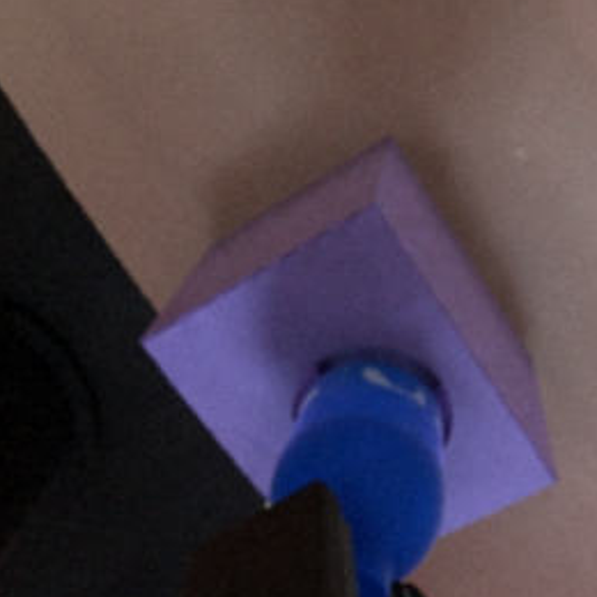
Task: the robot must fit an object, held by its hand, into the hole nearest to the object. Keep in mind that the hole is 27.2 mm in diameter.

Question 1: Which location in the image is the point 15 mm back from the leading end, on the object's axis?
(361, 475)
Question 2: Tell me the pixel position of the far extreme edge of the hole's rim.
(363, 481)
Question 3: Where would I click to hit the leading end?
(372, 419)
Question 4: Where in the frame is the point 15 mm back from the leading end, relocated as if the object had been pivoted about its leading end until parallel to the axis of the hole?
(364, 471)
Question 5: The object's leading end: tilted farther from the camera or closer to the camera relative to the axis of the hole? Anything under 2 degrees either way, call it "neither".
closer
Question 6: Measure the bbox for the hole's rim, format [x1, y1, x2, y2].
[292, 346, 452, 482]
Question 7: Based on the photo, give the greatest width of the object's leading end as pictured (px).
141
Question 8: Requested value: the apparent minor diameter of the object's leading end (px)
114
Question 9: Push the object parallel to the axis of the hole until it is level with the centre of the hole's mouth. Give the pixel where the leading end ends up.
(372, 417)
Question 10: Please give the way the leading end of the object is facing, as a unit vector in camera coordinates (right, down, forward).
[0.07, -0.35, 0.93]
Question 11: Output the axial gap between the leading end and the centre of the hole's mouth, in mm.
0.9
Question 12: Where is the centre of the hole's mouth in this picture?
(372, 418)
